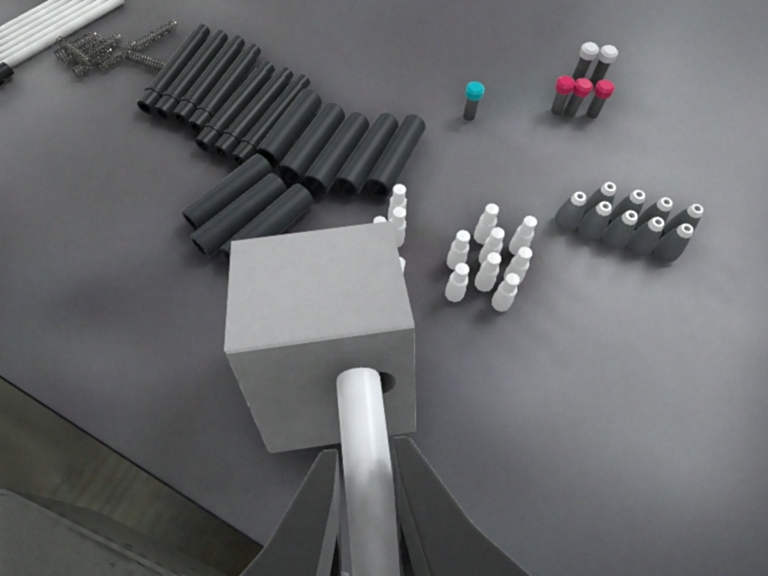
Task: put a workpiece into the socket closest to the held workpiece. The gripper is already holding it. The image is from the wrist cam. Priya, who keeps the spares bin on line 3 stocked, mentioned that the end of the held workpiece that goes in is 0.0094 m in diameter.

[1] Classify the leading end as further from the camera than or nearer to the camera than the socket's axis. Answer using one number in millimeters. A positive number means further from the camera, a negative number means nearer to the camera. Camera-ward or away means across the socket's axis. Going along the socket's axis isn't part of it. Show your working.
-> Leading end at (357, 376), socket at (374, 384)
Gap along the axis ≈ 2.9 mm
Pushed straight in, it lands at (356, 366)
Its miss has a component of 20.5 px nearer to the camera
Scale that way ≈ 2.46 px/mm
Offset = 20.5 / 2.46 = 8.3 mm
=> -8.3
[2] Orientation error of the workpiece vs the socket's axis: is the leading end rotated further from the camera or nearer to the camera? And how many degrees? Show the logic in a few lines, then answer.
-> Leading end at (357, 376)
30 mm back along its center line: (373, 521)
If it were straight, that would be at (375, 512)
The difference has a component of 10.0 px further from the camera
At about 2.01 px/mm, that's 10.0 / 2.01 = 5.0 mm
Its rear end leans asin(5.0 / 30) = 10° that way, so its leading end points nearer to the camera
=> nearer, 10°
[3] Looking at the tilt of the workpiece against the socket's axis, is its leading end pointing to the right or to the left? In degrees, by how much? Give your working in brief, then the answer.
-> Leading end at (357, 376)
30 mm back along its center line: (373, 521)
If it were straight, that would be at (375, 512)
The difference has a component of 3.6 px to the left
At about 5.36 px/mm, that's 3.6 / 5.36 = 0.7 mm
Its rear end leans asin(0.7 / 30) = 1° that way, so its leading end points to the right
=> right, 1°
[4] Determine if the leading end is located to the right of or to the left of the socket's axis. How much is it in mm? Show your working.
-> Leading end at (357, 376), socket at (374, 384)
Gap along the axis ≈ 2.9 mm
Pushed straight in, it lands at (356, 366)
Its miss has a component of 15.4 px to the left
Scale that way ≈ 4.38 px/mm
Offset = 15.4 / 4.38 = 3.5 mm
=> left, 3.5 mm
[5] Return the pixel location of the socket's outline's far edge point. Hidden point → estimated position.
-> (376, 395)
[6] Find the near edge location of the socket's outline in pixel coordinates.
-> (373, 371)
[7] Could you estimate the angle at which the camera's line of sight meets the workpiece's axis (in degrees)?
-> 66°
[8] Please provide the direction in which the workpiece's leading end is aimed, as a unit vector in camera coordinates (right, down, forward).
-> [-0.12, -0.83, 0.54]
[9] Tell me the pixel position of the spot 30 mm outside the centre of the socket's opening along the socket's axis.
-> (393, 511)
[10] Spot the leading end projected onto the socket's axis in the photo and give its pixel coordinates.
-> (376, 394)
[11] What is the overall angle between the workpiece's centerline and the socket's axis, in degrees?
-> 10°
